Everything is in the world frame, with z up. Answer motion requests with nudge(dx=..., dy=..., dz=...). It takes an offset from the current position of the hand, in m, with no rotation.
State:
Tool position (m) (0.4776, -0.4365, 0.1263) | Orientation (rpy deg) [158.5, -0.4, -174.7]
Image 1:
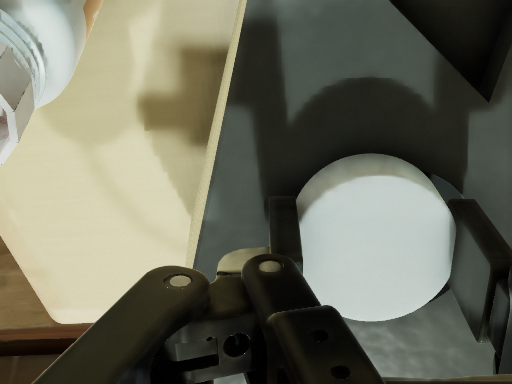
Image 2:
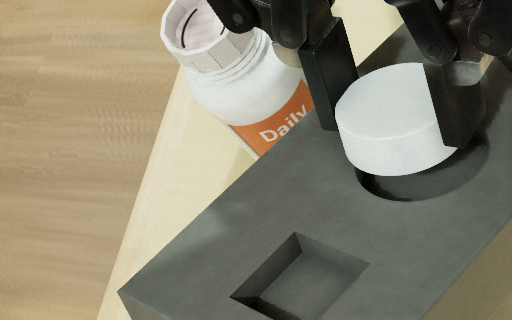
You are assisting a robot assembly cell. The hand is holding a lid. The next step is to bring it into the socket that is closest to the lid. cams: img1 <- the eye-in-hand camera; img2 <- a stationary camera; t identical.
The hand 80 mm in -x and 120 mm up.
nudge(dx=-0.0800, dy=0.0000, dz=0.1200)
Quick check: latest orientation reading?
[158.5, -0.4, -174.7]
